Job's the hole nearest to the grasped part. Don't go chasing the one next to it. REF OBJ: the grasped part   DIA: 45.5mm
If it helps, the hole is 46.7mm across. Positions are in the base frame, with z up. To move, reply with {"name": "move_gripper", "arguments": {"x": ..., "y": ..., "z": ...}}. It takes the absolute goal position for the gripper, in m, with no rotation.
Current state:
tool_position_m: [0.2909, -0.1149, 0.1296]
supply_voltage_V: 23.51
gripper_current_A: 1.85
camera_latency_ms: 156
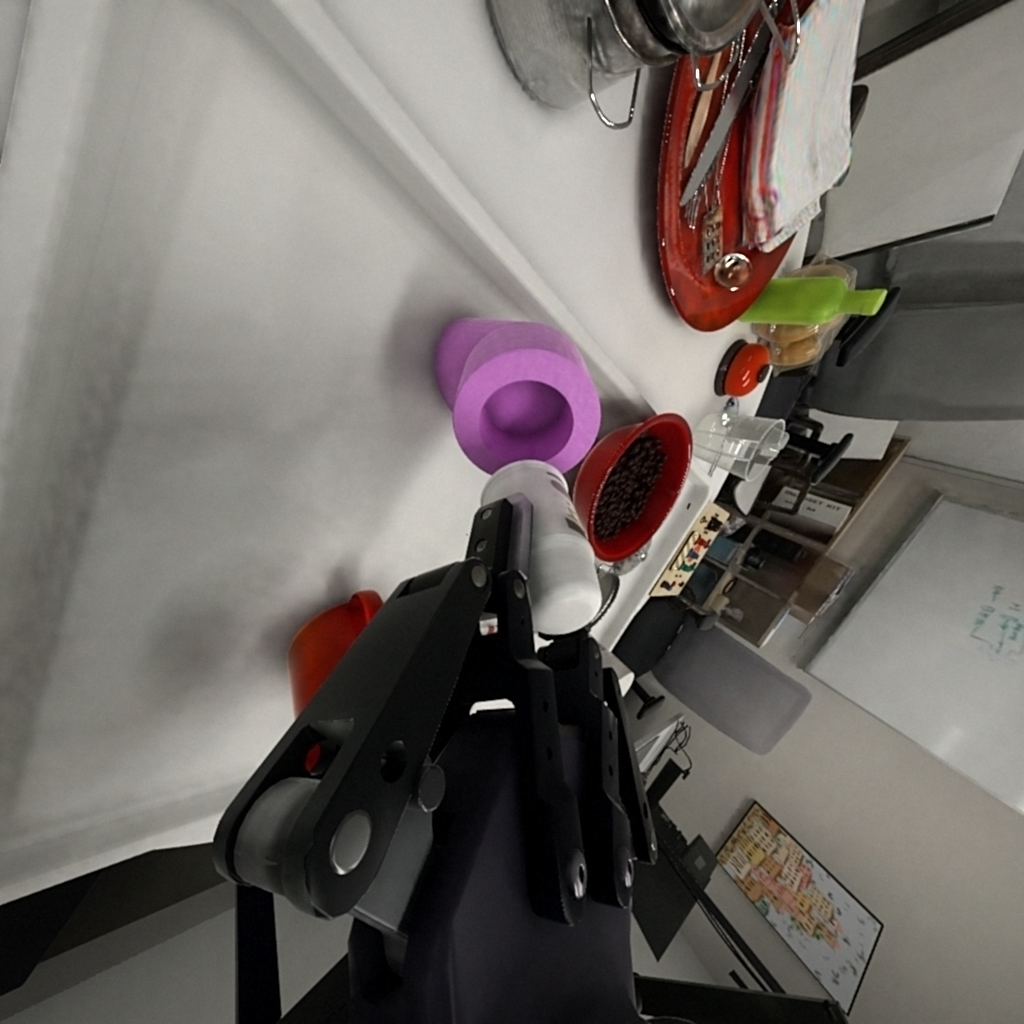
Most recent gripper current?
1.85 A
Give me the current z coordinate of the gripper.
0.1296
